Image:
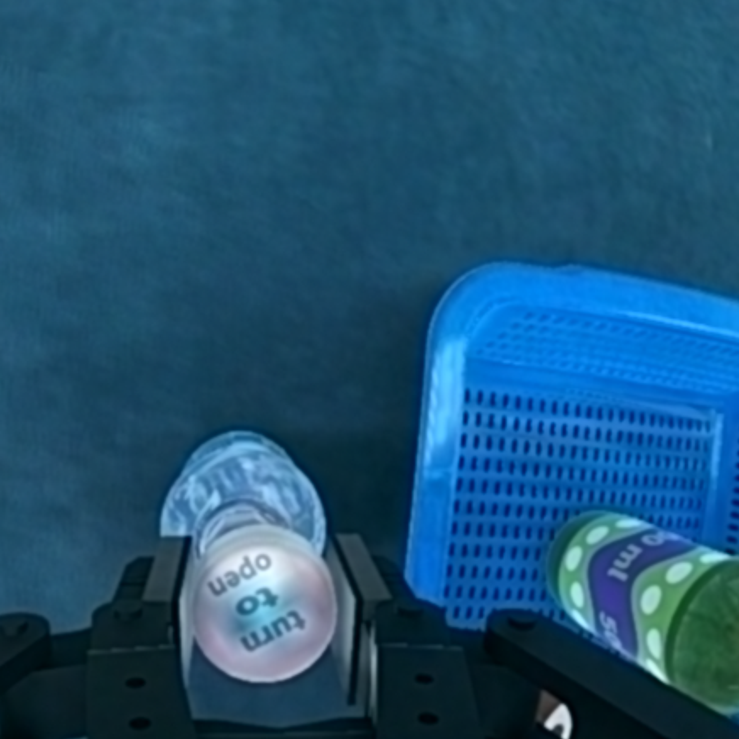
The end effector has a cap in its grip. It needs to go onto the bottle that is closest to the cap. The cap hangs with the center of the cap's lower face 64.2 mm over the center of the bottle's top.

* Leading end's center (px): (260, 593)
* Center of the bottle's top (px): (245, 558)
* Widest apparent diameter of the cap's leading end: 142 px
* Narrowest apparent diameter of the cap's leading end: 136 px
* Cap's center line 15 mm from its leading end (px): (263, 612)
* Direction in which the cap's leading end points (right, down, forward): [-0.01, -0.13, 0.99]
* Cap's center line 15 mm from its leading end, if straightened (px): (263, 614)
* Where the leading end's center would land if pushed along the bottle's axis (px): (252, 534)
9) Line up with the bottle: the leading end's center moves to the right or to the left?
Left
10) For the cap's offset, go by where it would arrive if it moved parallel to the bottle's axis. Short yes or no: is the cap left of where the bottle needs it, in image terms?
No
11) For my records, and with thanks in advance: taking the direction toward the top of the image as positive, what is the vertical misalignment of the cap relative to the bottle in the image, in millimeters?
+7.5 mm
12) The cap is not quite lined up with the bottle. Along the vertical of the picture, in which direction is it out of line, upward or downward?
Upward
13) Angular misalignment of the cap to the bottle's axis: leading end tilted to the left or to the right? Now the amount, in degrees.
0°
